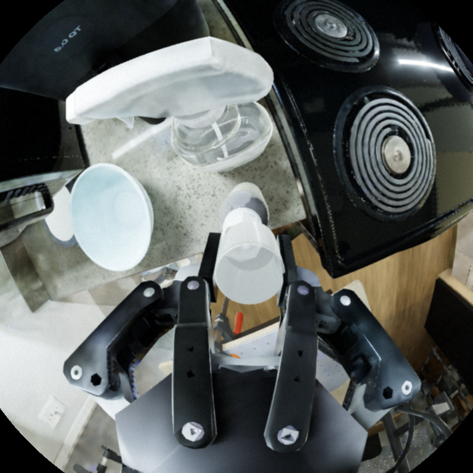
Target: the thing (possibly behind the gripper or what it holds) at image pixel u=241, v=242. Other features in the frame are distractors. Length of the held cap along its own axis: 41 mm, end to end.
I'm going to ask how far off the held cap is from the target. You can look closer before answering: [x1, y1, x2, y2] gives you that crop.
[200, 190, 320, 310]
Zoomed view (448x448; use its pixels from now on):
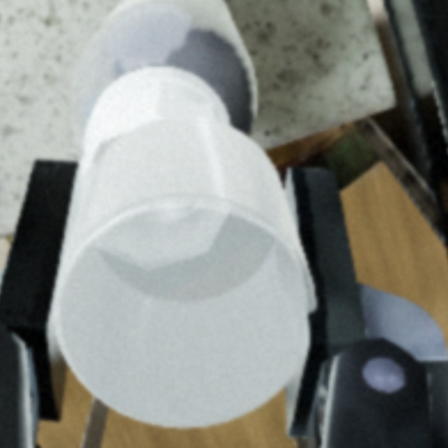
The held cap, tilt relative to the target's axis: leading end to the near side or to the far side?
far side
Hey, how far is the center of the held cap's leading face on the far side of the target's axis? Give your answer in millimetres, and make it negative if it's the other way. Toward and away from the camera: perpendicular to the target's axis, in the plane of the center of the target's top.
1.5
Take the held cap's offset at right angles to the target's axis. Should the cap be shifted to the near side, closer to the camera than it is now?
Yes
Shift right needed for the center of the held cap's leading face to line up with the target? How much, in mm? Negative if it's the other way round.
-6.0
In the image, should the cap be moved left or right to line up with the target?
Left
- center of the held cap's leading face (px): [184, 215]
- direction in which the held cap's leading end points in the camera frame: [0.07, -0.28, 0.96]
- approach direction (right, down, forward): [0.07, -0.33, 0.94]
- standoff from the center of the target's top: 4.4 mm
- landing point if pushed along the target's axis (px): [184, 206]
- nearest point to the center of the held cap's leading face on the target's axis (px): [151, 205]
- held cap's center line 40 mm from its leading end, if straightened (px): [181, 335]
